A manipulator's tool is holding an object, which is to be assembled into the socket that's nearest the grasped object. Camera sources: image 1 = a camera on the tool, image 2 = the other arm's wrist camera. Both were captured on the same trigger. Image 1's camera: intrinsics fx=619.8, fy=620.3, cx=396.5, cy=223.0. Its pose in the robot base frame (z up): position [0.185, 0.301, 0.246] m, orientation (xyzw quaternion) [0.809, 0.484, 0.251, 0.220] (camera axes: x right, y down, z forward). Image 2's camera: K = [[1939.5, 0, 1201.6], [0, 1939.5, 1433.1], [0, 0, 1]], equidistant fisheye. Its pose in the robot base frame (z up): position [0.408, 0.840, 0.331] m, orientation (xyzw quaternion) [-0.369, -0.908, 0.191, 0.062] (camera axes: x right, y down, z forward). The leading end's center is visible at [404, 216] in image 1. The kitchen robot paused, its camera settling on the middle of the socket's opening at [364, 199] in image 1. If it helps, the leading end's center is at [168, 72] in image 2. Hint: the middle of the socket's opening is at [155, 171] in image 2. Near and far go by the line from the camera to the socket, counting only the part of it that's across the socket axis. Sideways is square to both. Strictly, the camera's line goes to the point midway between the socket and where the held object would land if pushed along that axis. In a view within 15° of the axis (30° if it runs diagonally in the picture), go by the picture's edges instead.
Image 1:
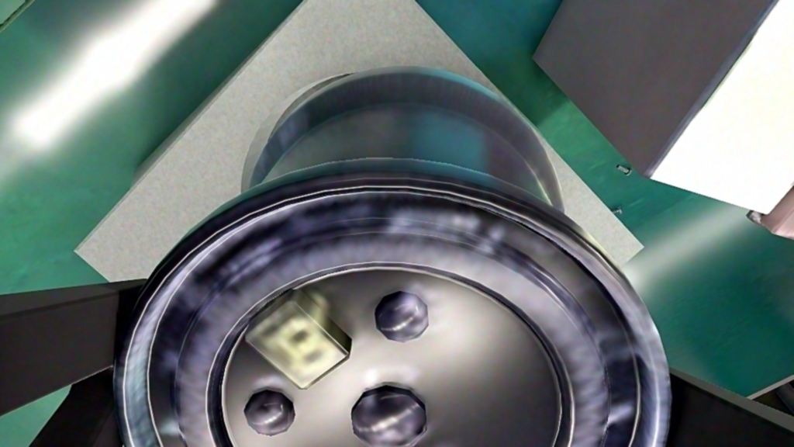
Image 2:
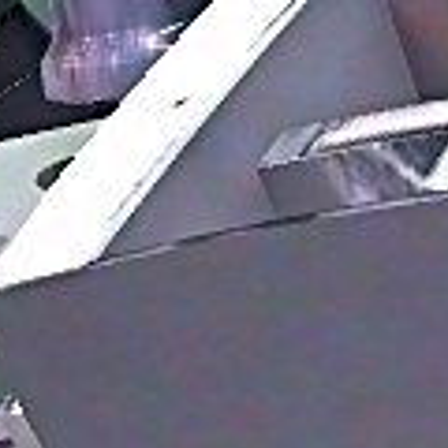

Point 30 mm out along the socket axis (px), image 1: [357, 224]
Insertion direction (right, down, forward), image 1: [0.01, -0.24, 0.97]
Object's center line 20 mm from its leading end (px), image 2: [163, 6]
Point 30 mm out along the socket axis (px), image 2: [163, 74]
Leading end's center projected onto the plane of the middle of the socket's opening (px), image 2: [159, 180]
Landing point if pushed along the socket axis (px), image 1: [403, 190]
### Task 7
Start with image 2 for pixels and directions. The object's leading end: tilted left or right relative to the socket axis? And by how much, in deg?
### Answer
Right, 9 degrees
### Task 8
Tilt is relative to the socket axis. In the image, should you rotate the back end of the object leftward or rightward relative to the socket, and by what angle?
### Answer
Rightward, 9°
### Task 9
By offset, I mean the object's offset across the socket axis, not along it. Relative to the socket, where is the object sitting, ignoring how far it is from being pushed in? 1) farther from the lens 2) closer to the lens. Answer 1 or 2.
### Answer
2
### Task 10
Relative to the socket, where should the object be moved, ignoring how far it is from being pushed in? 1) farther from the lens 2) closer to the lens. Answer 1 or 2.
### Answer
1
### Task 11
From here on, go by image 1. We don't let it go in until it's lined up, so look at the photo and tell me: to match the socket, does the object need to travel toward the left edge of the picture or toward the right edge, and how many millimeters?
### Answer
Toward the left edge, 11.4 mm
